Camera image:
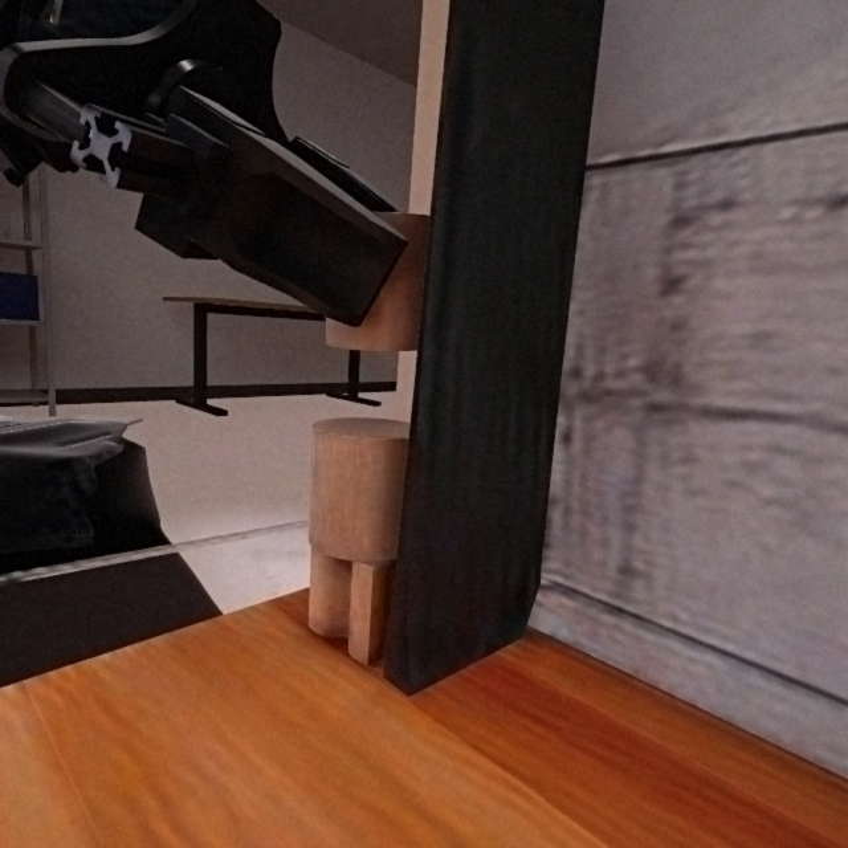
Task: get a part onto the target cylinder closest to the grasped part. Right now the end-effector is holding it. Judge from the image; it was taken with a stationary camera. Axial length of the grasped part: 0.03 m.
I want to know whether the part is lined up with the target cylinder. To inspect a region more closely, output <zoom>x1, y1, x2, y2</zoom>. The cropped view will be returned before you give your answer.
<zoom>180, 120, 540, 480</zoom>
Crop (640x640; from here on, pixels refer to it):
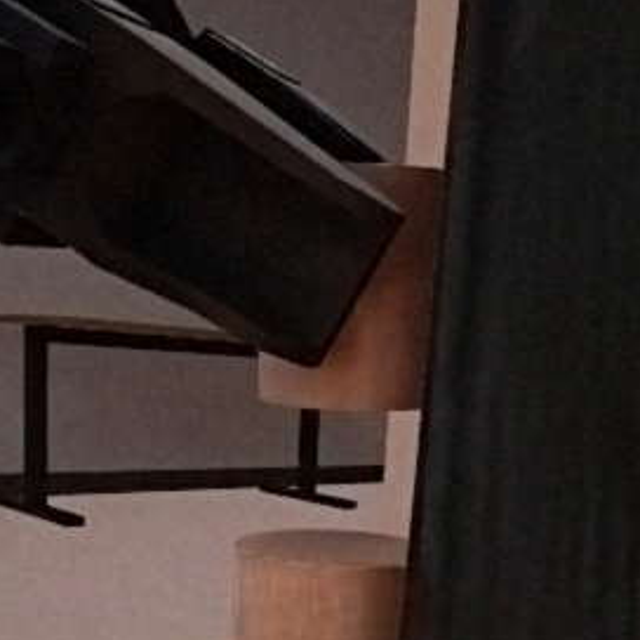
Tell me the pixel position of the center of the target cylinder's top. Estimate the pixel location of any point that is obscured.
[339, 545]
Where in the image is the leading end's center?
[361, 397]
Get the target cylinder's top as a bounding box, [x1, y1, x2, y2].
[234, 528, 441, 566]
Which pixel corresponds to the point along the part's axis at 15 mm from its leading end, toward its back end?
[362, 288]
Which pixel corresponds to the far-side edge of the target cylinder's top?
[340, 529]
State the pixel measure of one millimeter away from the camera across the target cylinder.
1.2
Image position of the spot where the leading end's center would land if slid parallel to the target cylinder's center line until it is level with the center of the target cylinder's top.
[353, 542]
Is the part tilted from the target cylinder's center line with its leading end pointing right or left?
Right
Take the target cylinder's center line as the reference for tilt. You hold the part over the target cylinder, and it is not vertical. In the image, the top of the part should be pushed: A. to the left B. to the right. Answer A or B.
B
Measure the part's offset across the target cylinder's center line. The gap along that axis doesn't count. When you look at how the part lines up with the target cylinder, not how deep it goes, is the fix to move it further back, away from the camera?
No
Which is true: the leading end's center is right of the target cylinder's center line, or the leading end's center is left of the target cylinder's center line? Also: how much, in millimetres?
2.1 mm right
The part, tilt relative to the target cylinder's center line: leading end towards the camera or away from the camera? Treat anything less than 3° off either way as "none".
Away
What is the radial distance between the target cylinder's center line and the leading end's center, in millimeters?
4.1
